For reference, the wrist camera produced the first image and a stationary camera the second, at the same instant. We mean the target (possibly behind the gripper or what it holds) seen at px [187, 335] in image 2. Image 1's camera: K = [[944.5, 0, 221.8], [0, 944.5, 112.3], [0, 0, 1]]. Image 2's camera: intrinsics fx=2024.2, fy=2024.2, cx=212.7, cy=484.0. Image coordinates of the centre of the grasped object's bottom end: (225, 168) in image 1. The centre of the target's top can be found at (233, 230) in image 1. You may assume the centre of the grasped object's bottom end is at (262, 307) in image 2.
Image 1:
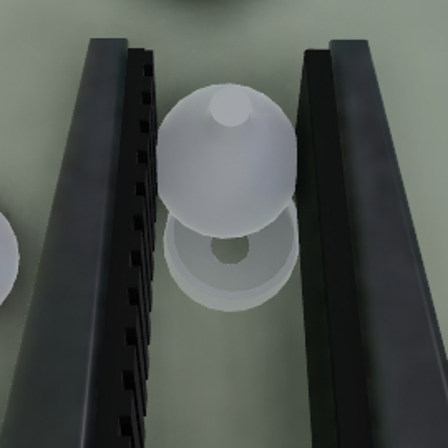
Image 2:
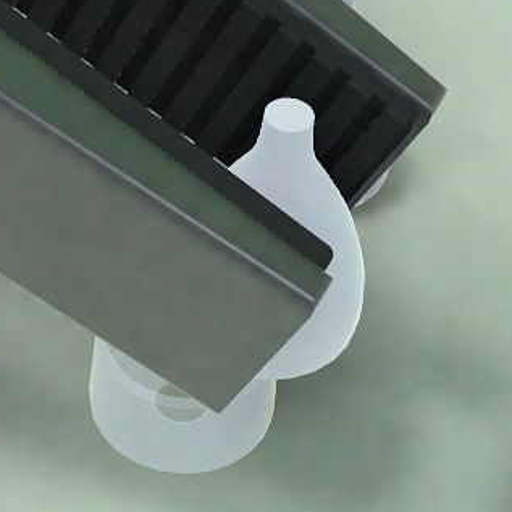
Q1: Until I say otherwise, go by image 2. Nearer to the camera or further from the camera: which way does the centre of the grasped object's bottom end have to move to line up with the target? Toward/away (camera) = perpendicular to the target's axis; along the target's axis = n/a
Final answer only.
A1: Further

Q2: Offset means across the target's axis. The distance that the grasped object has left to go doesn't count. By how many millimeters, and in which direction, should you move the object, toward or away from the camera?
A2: 1 mm away from the camera

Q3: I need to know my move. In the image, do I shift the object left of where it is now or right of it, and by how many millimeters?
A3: Left of it, 7 mm

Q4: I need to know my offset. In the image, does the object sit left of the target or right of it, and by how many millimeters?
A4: Right of it, 7 mm

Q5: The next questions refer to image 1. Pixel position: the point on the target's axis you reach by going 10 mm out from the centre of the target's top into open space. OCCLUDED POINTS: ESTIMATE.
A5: (237, 215)

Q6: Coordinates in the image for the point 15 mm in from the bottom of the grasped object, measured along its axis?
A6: (228, 135)

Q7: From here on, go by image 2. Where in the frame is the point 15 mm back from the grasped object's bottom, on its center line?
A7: (277, 202)

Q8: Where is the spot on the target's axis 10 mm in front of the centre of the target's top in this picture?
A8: (193, 270)

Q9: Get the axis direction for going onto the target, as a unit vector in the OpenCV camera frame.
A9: [-0.07, 0.59, 0.80]

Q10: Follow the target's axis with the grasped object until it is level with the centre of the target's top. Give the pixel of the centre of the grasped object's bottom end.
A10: (256, 351)

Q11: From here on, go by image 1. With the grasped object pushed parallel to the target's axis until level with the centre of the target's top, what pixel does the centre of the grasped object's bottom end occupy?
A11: (223, 180)

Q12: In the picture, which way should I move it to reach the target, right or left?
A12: right

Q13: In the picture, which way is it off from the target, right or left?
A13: left
